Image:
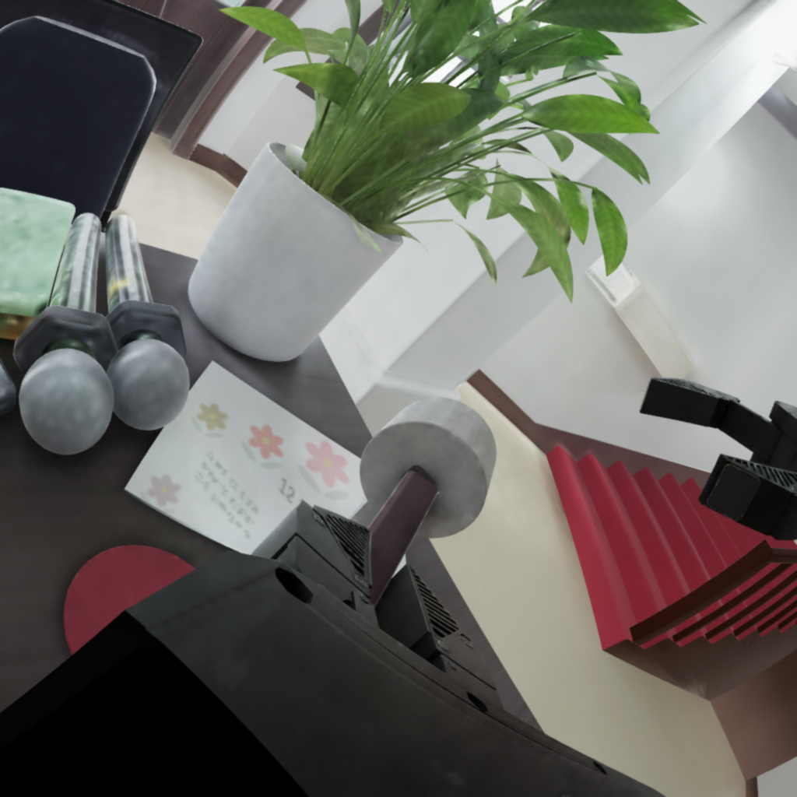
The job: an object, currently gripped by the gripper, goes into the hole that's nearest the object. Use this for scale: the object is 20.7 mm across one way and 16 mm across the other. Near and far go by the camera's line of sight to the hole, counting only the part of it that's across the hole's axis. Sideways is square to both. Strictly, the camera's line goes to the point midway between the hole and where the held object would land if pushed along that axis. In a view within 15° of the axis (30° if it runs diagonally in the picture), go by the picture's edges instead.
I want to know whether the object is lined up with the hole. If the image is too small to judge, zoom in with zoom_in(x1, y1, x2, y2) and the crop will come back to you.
zoom_in(340, 430, 500, 590)
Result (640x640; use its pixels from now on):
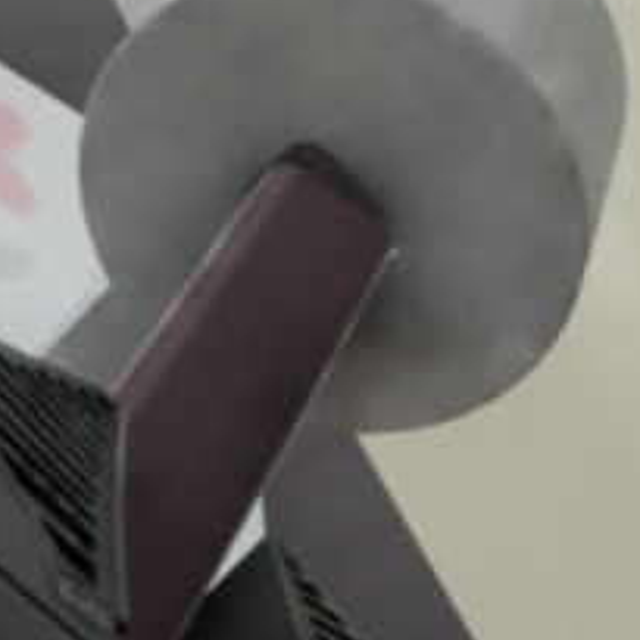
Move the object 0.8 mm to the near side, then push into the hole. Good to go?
No. That move goes the wrong way. Tilt the object's rear end 5° to the near side, pivoting on its leading end. Turn it 11° clockwise, as seen from its rear end. Shift the object 0.8 mm to the far side. Then slide it straight in.
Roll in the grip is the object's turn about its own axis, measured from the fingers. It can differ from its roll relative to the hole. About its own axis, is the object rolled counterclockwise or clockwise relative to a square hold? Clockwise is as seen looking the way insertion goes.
counterclockwise
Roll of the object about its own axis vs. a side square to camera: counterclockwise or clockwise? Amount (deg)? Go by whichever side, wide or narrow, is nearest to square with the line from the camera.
6° clockwise
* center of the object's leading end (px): [313, 233]
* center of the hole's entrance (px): [321, 217]
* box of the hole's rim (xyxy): [240, 141, 404, 291]
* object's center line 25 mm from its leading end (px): [250, 334]
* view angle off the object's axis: 38°
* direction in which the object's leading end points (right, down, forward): [0.36, -0.34, 0.87]
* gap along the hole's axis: 5.6 mm
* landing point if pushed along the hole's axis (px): [324, 214]
